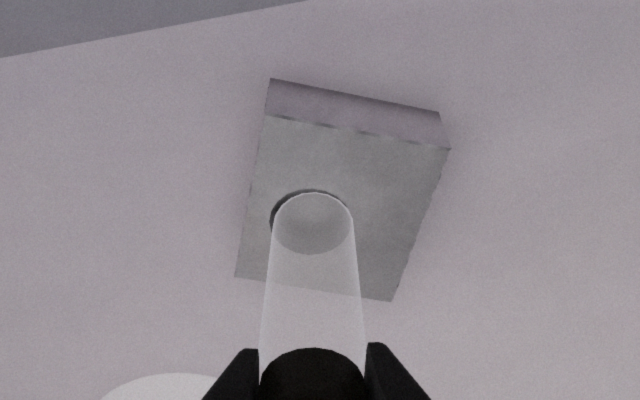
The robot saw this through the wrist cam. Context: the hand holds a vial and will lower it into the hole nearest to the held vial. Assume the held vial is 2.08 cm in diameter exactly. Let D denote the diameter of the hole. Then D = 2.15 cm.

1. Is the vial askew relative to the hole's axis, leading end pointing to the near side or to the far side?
Far side
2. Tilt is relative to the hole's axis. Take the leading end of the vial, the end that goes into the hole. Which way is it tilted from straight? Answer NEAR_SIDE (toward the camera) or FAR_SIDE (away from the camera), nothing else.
FAR_SIDE
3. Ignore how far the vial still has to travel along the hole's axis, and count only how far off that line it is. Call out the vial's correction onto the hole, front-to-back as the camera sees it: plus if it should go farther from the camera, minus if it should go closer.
+0.7 mm
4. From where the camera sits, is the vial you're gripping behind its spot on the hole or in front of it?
In front
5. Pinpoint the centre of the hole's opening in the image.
(310, 223)
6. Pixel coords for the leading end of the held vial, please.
(313, 225)
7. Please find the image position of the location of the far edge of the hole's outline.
(309, 254)
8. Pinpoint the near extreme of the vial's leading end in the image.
(313, 189)
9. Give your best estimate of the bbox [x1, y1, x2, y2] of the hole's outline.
[269, 188, 351, 254]
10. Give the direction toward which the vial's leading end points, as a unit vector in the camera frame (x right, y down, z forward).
[-0.01, -0.48, 0.88]
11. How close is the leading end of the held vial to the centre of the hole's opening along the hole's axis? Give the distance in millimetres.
1.9 mm
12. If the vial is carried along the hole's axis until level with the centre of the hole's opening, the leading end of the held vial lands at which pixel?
(313, 220)
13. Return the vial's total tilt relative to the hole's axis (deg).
6 degrees
